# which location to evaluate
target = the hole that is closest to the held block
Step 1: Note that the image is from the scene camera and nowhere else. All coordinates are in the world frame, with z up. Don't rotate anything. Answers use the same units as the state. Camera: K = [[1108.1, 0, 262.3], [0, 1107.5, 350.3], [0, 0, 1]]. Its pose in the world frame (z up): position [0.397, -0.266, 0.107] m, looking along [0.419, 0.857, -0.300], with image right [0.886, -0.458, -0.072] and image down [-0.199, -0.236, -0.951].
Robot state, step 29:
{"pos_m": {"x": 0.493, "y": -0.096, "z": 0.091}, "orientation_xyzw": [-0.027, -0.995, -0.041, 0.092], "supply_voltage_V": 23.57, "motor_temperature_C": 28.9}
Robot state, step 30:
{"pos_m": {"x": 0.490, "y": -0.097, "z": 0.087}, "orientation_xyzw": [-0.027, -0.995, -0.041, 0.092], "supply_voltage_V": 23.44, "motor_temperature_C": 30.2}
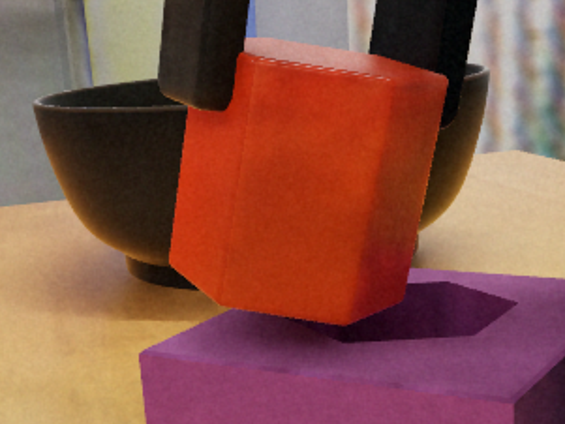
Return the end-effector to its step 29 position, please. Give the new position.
{"x": 0.493, "y": -0.096, "z": 0.091}

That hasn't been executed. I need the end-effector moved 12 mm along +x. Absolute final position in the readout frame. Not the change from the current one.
{"x": 0.502, "y": -0.097, "z": 0.087}
